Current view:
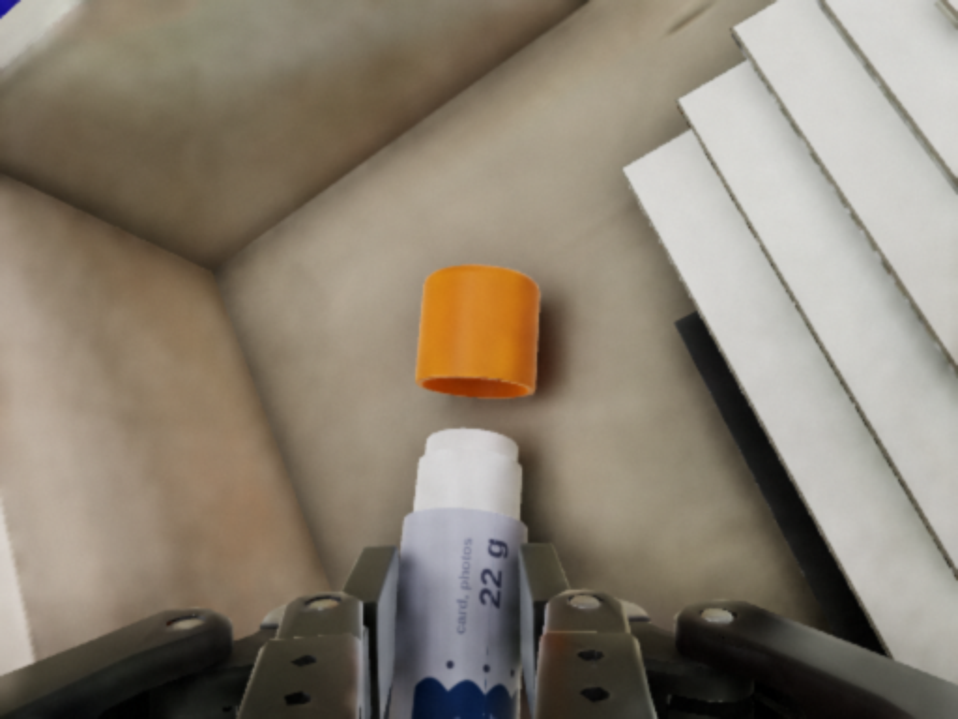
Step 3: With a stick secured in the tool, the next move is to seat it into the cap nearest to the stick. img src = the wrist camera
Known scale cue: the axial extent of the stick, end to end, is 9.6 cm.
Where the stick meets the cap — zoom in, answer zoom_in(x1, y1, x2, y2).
zoom_in(170, 159, 730, 719)
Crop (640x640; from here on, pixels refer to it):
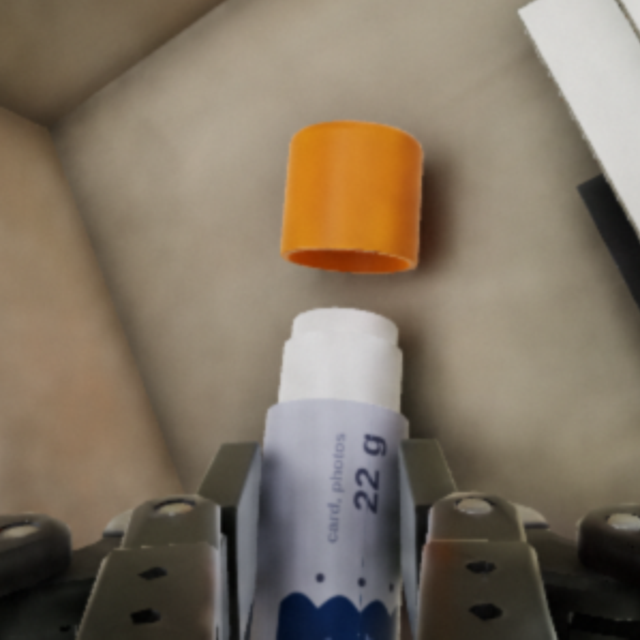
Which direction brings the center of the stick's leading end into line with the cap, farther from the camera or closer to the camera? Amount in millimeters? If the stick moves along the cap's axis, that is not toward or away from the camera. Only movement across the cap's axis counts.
Unclear from this view: somewhere between 13.0 mm closer and 3.0 mm closer. A closer look or another angle would help.
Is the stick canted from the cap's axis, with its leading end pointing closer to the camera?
No
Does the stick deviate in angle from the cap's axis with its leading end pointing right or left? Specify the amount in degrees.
0.8° right
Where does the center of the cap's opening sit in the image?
(348, 261)
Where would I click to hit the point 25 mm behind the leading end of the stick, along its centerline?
(335, 454)
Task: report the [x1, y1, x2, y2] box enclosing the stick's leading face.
[293, 307, 397, 345]
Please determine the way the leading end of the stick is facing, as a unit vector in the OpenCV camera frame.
[0.07, -0.89, 0.45]
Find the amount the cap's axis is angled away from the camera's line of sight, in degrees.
80.1
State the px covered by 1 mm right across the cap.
5.1
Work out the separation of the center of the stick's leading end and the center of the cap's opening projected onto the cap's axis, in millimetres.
12.4
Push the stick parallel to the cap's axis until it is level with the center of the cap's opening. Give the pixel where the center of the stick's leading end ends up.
(349, 266)
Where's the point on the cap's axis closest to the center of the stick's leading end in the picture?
(344, 325)
